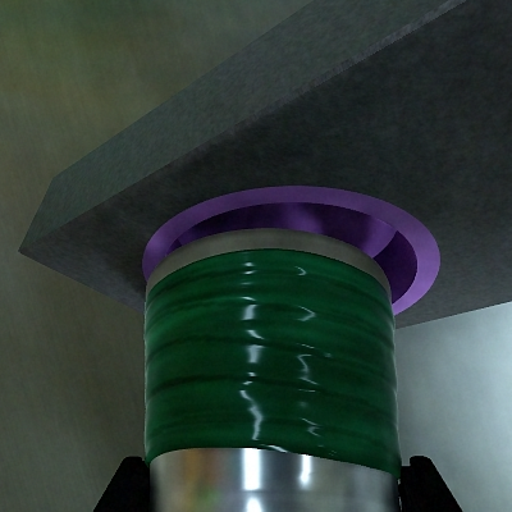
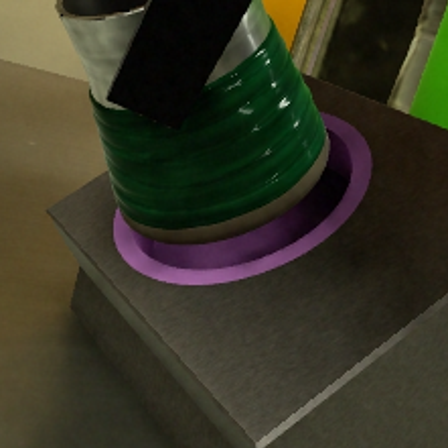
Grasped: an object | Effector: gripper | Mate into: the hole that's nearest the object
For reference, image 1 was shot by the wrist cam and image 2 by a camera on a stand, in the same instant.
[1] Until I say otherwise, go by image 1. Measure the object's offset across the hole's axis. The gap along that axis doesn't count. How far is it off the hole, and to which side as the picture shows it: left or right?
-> 5 mm to the left
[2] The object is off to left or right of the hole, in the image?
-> Left
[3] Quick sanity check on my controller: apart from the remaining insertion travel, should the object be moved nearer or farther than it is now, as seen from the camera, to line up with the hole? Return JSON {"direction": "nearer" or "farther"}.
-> {"direction": "nearer"}
